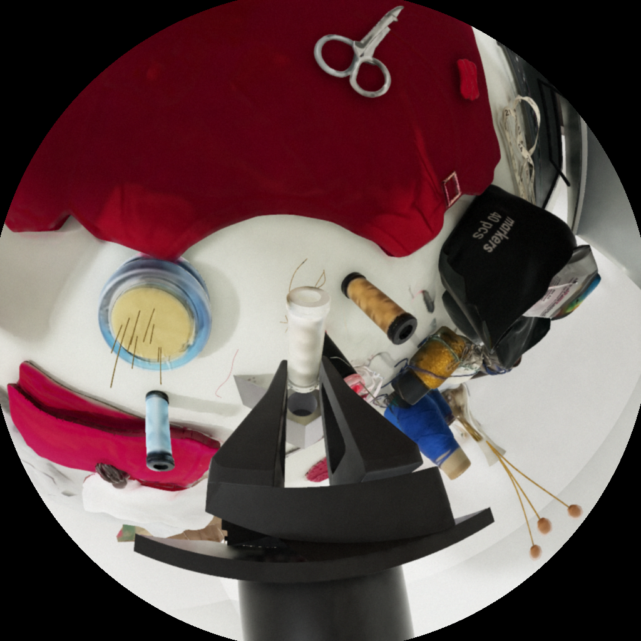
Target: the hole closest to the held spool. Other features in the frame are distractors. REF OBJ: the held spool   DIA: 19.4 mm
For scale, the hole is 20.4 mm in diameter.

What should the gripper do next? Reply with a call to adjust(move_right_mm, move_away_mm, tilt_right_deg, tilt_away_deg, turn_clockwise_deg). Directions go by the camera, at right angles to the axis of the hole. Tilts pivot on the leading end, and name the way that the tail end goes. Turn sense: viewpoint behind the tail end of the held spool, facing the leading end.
adjust(-0.3, -0.2, -1, -1, 0)
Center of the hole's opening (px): [302, 403]
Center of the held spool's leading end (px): [303, 380]
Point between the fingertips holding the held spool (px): [303, 365]
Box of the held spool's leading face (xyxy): [286, 368, 319, 393]
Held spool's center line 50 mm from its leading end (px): [307, 309]
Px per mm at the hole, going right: 1.5
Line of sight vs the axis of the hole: 31.8°
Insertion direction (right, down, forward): [-0.07, 0.79, 0.60]
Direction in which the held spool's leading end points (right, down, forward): [-0.09, 0.80, 0.59]
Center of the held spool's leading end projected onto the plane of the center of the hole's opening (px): [302, 403]
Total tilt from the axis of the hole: 1.8°
